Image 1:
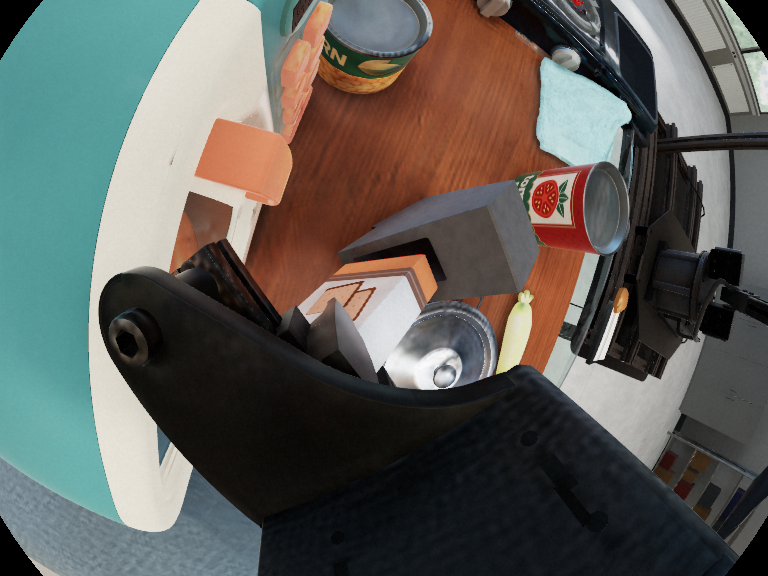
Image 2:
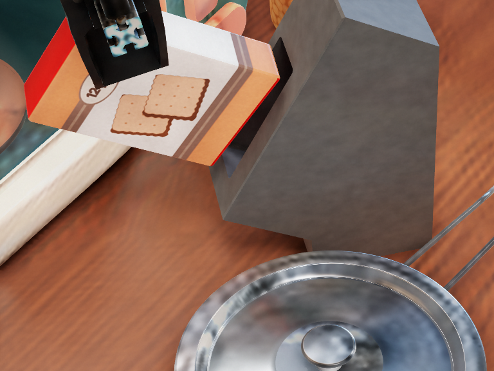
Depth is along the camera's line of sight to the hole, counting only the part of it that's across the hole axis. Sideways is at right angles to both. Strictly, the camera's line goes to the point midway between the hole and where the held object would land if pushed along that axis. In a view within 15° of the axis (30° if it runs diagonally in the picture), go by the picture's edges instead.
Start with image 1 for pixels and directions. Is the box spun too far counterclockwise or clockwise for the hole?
Clockwise
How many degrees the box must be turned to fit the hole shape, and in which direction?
7° counterclockwise
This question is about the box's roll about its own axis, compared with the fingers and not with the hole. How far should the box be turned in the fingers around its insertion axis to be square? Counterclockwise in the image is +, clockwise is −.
9°
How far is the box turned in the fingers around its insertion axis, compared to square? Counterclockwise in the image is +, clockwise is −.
-9°
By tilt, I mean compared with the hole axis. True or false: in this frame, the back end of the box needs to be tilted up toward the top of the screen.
True
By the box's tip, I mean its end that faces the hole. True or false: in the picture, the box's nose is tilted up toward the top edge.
True
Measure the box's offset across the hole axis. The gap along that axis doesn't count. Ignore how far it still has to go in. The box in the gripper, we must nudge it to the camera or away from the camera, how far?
To the camera, 0.6 mm.
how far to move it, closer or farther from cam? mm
closer, 0.6 mm
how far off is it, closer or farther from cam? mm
farther, 0.6 mm
